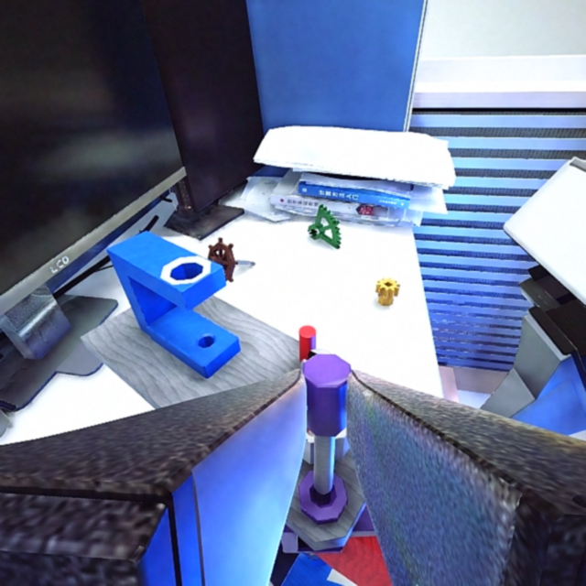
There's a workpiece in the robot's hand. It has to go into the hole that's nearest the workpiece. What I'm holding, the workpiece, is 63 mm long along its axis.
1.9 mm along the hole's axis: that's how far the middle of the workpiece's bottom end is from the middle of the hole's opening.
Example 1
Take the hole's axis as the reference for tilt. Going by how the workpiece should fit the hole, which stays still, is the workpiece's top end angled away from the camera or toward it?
The top end is angled 7 degrees away from the camera.
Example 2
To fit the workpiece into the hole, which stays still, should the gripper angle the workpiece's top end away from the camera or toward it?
Angle the top end 7 degrees toward the camera.
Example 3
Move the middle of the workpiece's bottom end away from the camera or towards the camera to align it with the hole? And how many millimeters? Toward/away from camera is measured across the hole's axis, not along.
towards, 0.5 mm
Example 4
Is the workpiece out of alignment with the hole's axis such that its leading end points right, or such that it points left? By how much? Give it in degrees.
right, 1°
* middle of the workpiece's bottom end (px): [322, 489]
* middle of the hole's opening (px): [322, 493]
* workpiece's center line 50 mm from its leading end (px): [325, 400]
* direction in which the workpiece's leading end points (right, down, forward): [0.03, 0.85, 0.53]
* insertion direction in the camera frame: [0.03, 0.78, 0.62]
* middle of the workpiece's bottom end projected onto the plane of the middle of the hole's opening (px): [322, 491]
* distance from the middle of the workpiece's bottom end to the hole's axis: 0.6 mm
